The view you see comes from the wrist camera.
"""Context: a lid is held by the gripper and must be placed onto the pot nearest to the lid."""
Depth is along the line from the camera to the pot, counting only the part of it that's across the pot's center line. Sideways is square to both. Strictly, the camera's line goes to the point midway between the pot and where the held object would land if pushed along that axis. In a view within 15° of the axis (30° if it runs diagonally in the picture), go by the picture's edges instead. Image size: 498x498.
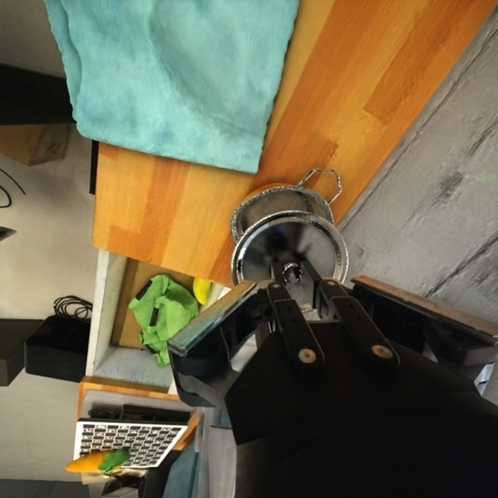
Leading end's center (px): (288, 267)
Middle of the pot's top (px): (281, 235)
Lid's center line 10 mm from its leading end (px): (290, 272)
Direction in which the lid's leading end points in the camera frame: [-0.01, -0.32, 0.95]
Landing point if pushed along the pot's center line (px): (280, 245)
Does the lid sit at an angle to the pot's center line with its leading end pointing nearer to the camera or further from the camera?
Further
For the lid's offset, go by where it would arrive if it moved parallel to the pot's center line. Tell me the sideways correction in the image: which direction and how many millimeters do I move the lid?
Right, 4.5 mm
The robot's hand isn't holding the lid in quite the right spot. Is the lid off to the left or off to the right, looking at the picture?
It's off to the left.
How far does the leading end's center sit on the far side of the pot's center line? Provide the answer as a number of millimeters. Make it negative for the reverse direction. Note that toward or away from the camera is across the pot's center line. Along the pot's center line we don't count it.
10.8
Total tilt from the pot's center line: 14°
